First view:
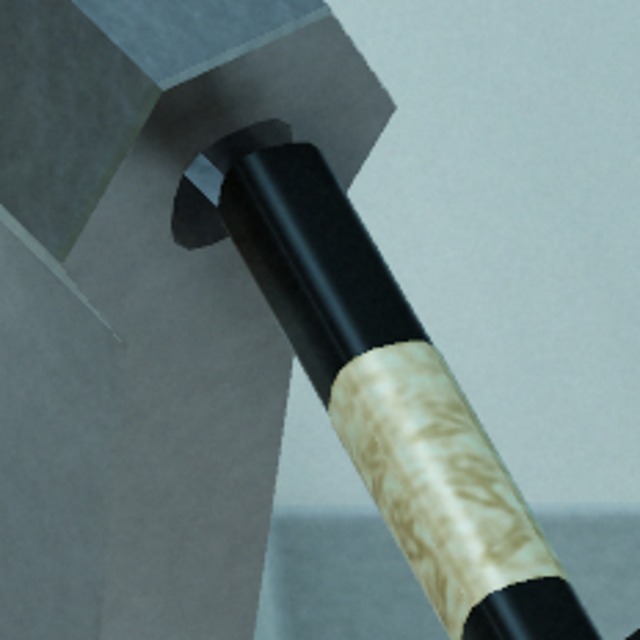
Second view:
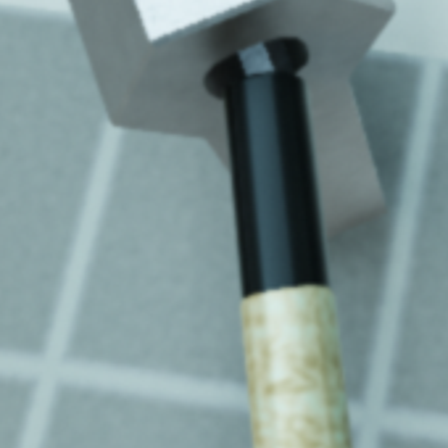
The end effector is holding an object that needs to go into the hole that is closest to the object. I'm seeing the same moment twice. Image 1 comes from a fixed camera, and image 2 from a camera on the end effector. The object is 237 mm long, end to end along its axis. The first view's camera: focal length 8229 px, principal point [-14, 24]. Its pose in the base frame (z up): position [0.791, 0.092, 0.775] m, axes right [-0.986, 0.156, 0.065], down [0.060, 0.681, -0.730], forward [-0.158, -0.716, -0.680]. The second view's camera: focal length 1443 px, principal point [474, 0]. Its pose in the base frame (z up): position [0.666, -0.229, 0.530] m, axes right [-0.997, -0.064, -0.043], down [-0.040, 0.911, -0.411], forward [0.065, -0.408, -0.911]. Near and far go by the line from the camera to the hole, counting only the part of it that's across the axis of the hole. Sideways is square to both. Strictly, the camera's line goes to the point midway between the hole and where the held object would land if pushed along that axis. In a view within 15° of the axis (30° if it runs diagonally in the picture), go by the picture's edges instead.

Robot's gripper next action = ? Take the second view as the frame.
Tilt the object's tail end 14 deg right, pivoting on its leading end. Shift the object 2.8 mm away from the camera. Then slide it straight in.
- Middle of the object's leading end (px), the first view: [266, 178]
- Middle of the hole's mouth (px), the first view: [232, 184]
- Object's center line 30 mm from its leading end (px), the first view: [455, 511]
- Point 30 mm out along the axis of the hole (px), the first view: [524, 470]
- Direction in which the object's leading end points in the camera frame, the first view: [-0.36, -0.67, 0.65]
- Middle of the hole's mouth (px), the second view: [257, 68]
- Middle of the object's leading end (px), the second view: [265, 83]
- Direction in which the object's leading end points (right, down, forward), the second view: [-0.15, -0.91, 0.39]
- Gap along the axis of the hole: 2.9 mm
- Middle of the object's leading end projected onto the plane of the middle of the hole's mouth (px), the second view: [254, 56]
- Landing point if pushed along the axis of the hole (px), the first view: [239, 151]
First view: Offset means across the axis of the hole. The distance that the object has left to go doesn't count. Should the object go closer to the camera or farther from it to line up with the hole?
Farther
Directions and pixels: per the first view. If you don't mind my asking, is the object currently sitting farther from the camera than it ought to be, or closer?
closer
